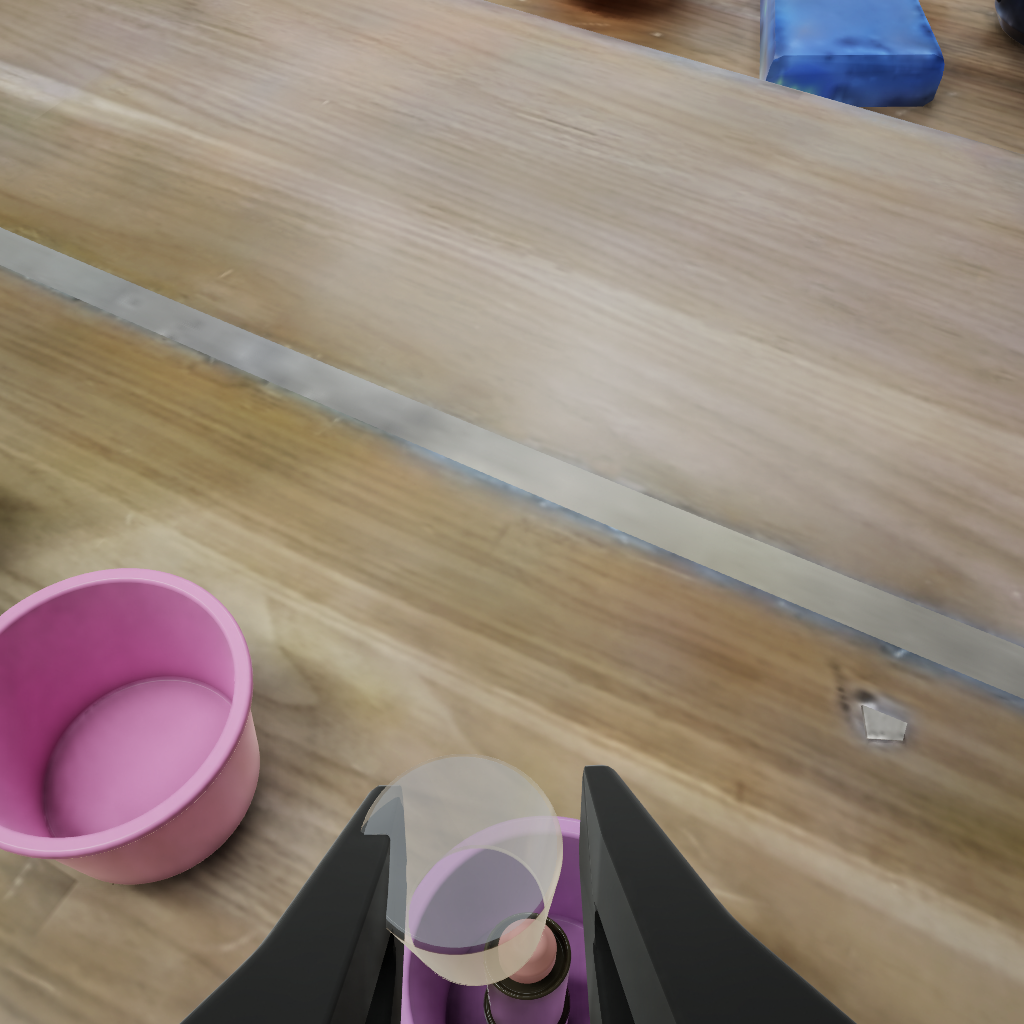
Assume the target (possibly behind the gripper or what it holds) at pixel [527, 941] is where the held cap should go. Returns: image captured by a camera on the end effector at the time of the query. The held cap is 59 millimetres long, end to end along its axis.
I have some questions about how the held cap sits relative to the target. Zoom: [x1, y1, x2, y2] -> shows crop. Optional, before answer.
[350, 734, 640, 1024]
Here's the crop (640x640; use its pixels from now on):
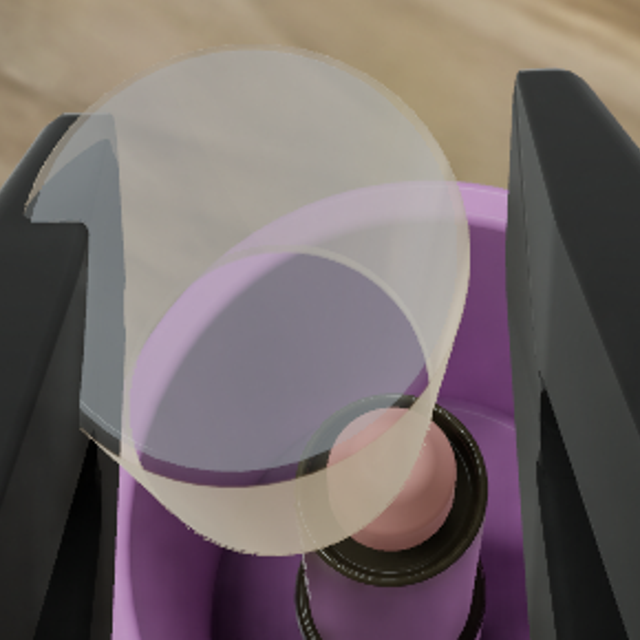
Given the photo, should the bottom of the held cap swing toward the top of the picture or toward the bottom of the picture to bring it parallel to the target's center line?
Down
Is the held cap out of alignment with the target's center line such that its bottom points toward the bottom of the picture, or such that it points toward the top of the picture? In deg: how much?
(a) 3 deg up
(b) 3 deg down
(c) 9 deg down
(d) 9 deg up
d
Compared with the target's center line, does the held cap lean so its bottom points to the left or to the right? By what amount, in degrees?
Left, 1 deg
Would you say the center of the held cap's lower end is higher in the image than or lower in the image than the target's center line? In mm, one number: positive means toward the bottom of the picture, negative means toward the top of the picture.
3.8
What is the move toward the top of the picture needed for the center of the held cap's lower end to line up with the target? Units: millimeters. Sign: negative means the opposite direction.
3.8
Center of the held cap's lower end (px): [280, 398]
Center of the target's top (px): [391, 457]
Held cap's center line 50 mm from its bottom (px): [264, 280]
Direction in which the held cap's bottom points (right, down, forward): [-0.02, 0.47, 0.88]
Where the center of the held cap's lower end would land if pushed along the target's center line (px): [290, 508]
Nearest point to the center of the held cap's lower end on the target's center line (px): [399, 340]
